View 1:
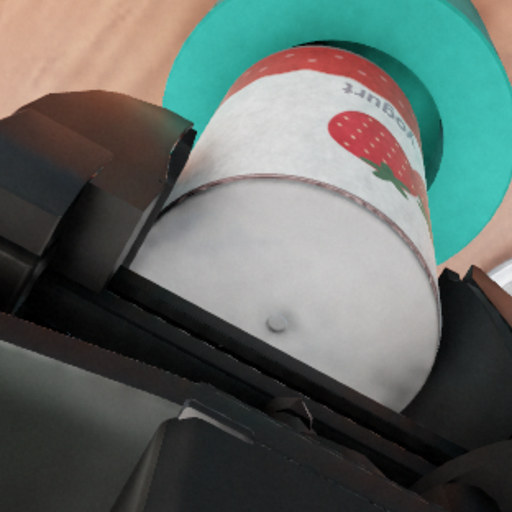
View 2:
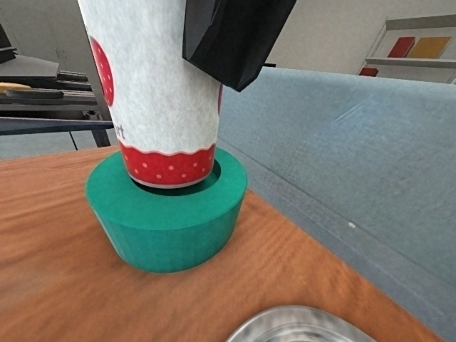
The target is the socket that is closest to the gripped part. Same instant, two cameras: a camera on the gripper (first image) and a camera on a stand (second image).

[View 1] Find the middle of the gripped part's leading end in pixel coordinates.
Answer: [316, 139]

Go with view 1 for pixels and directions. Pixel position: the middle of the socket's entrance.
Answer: [333, 142]

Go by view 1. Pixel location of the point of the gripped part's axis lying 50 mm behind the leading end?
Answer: [286, 279]

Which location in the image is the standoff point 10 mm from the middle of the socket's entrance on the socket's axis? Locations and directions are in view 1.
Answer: [330, 163]

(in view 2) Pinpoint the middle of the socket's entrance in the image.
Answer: [179, 166]

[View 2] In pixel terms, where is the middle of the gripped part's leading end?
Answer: [174, 163]

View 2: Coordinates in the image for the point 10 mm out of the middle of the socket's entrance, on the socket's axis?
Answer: [179, 150]

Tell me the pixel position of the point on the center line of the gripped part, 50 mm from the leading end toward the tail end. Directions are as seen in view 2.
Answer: [167, 48]

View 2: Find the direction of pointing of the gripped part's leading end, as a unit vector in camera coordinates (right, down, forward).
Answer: [-0.15, 0.83, 0.53]

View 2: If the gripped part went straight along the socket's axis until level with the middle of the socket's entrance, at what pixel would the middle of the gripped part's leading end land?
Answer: [174, 164]

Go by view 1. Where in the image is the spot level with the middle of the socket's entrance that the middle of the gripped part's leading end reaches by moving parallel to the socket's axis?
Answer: [317, 138]

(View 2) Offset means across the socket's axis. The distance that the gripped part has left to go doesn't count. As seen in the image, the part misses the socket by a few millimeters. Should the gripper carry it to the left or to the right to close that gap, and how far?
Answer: To the right, 2.9 mm

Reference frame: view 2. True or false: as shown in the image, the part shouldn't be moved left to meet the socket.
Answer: True

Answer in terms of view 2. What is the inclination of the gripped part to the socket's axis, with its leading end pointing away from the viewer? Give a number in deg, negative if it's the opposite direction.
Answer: -1

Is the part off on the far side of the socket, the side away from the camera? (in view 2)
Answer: Yes

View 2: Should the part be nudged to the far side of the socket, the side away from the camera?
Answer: No
